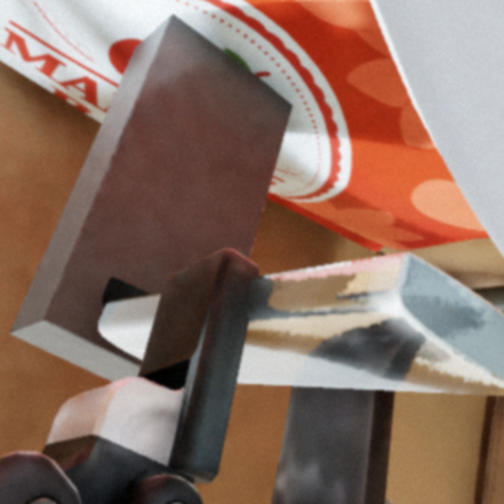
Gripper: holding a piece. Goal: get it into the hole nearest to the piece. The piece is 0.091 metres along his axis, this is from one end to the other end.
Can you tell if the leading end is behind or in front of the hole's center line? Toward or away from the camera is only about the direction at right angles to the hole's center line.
in front
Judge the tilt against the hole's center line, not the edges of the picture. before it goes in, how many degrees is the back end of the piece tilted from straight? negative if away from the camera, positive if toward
+3°
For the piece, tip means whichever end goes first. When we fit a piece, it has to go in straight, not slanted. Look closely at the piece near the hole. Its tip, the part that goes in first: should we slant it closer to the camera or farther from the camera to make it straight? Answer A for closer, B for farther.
A
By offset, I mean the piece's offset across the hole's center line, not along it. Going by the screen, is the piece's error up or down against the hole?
The error is down on the screen.
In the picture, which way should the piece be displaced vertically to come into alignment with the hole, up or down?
Up
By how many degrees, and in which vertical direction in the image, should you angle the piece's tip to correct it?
5° down
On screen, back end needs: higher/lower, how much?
Higher, 5°
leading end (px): (153, 343)
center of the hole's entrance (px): (154, 317)
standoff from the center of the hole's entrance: 14.5 mm
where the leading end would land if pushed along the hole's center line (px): (125, 350)
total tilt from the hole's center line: 6°
